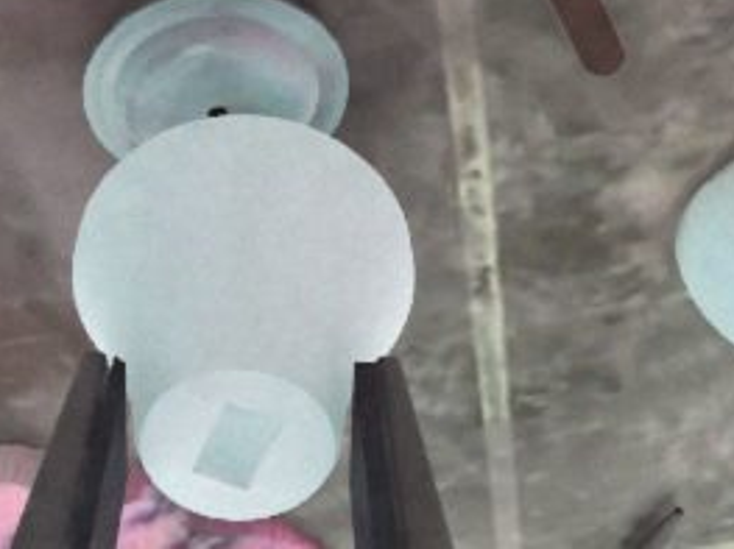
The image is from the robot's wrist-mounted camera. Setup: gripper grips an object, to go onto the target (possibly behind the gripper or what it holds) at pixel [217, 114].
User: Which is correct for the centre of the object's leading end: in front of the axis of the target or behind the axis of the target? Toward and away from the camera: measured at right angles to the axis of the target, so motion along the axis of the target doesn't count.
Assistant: behind
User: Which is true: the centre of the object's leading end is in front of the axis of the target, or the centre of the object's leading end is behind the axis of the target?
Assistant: behind
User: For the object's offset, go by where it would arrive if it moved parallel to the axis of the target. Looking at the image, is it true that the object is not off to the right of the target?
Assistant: No
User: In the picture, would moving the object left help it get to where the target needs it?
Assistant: Yes
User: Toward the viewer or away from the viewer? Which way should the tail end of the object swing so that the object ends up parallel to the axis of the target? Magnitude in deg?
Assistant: away, 14°
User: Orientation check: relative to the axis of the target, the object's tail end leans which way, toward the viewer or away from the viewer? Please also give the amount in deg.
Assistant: toward, 14°
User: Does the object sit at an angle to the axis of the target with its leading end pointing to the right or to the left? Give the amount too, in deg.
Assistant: right, 4°
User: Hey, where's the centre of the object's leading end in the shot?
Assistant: (244, 255)
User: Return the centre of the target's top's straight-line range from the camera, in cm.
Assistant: 25.4 cm
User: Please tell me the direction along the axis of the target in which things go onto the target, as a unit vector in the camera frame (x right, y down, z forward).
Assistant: [-0.07, -0.62, 0.78]
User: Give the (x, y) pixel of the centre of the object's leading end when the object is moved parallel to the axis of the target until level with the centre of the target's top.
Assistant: (235, 142)
